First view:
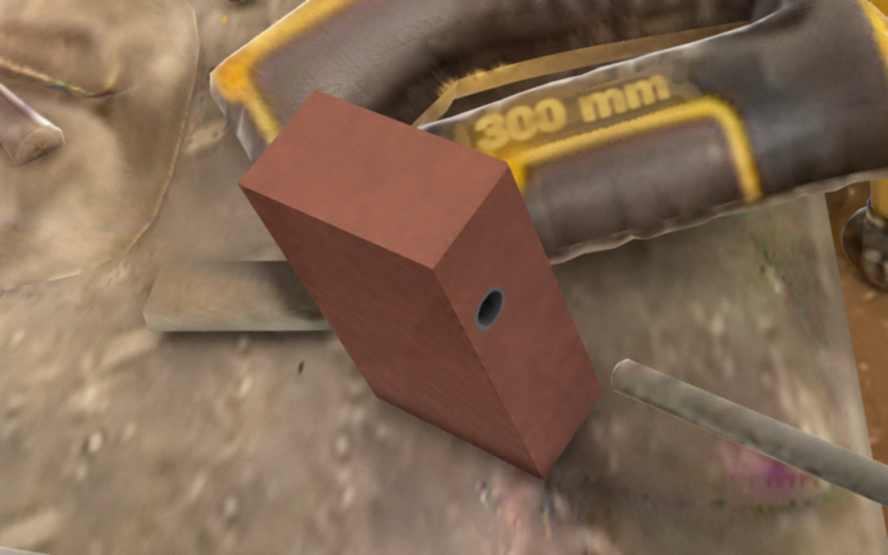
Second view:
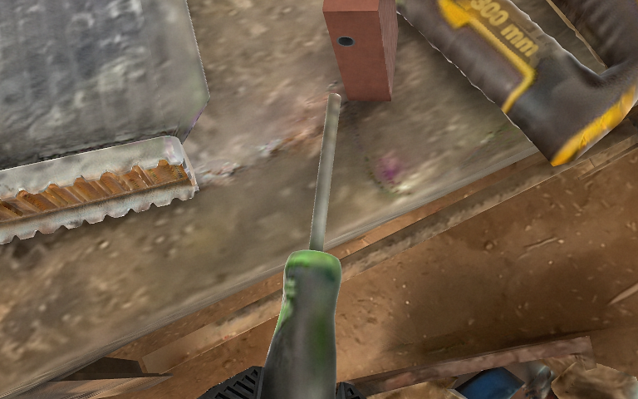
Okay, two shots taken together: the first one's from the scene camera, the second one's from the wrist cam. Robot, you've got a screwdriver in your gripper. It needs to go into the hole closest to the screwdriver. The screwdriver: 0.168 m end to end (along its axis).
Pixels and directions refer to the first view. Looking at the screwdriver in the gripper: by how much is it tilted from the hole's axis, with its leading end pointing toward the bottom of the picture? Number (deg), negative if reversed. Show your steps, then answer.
Leading end at [618, 373]
30 mm back along its center line: [783, 447]
If it were straight, that would be at [785, 448]
The difference has a component of 0.1 px toward the top of the picture
At about 6.66 px/mm, that's 0.1 / 6.66 = 0.0 mm
Its back end leans asin(0.0 / 30) = 0° that way
Final answer: 0
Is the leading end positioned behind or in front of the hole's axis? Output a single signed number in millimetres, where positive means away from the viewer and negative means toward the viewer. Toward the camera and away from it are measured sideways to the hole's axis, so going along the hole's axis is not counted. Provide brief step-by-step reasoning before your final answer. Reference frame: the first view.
The first view: leading end at [618, 373], hole at [490, 308]
The second view: leading end at [334, 95], hole at [345, 41]
Let g be the gap along the axis, d the offset away from the first view's camera, and s the offset downward in the first view
s ≈ 1.2 mm
In the first view it looks 23.0 mm out along the axis: 0.87 g + 0.5 d = 23.0
In the second view it looks -1.5 mm across the axis (right is positive): 0.58 d - 0.82 s = -1.5
Solving: g = 26.9 mm, d = -0.9 mm
Final answer: -0.9
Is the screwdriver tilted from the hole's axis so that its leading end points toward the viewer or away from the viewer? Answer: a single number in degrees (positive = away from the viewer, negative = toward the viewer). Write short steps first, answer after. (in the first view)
If it were straight, the screwdriver would be seen about 65° from end-on
It's seen about 64° from end-on
Its back end leans 65 - 64 = 1° toward the viewer, so its leading end points away from the viewer
Final answer: 1
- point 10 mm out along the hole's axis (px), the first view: [537, 329]
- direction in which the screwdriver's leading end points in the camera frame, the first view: [-0.77, -0.34, 0.55]
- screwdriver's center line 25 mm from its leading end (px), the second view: [326, 149]
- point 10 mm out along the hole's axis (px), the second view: [343, 61]
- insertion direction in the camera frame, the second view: [0.13, -0.94, 0.31]
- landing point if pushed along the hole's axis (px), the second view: [342, 40]
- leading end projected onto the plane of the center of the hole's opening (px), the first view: [484, 313]
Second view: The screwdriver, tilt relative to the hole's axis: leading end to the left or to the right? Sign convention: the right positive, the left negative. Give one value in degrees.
1
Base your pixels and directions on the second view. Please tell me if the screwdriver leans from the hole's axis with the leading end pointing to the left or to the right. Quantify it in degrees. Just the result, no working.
right, 1°
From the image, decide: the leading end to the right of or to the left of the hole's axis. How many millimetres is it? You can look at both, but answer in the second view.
left, 1.5 mm
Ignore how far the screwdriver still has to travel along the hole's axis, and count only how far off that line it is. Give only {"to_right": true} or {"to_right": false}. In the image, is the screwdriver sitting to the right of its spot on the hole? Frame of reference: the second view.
{"to_right": false}
